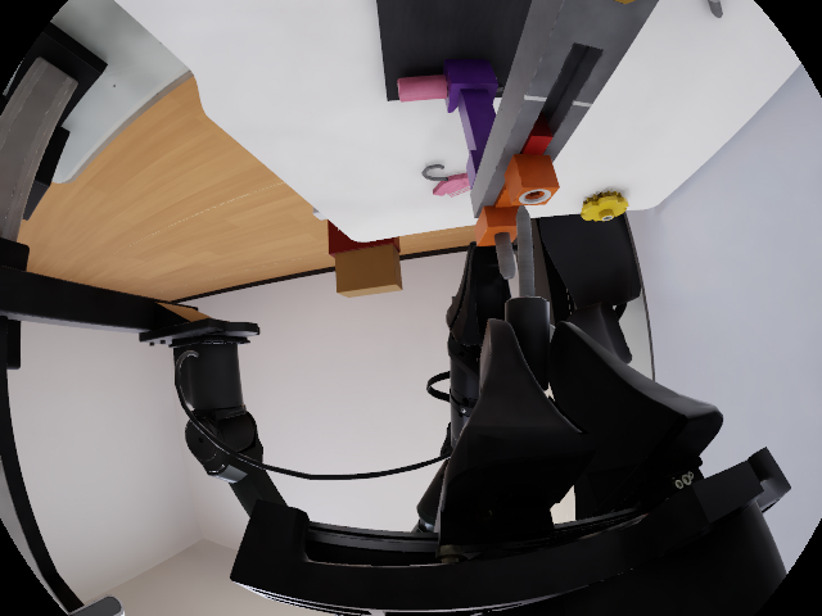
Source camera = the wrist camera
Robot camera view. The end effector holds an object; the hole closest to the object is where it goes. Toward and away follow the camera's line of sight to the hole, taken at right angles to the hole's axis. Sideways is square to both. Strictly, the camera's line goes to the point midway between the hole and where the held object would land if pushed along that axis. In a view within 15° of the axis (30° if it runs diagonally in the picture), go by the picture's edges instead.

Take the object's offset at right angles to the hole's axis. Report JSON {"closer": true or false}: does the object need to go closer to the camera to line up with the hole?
{"closer": false}
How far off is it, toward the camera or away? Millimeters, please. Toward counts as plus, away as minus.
+9.5 mm
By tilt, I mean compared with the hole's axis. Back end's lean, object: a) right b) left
b
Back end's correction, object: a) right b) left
a
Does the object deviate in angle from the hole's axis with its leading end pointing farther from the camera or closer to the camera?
Farther
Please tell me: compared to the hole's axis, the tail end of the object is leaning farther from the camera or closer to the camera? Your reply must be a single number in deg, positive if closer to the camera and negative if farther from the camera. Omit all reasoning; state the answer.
+4.9
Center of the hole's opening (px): [535, 197]
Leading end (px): [522, 205]
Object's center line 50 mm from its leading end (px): [527, 326]
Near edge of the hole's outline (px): [534, 192]
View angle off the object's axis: 62.1°
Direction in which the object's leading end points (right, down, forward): [0.05, -0.99, 0.16]
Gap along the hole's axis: 6.9 mm
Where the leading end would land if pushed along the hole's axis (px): [518, 191]
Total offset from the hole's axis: 11.5 mm
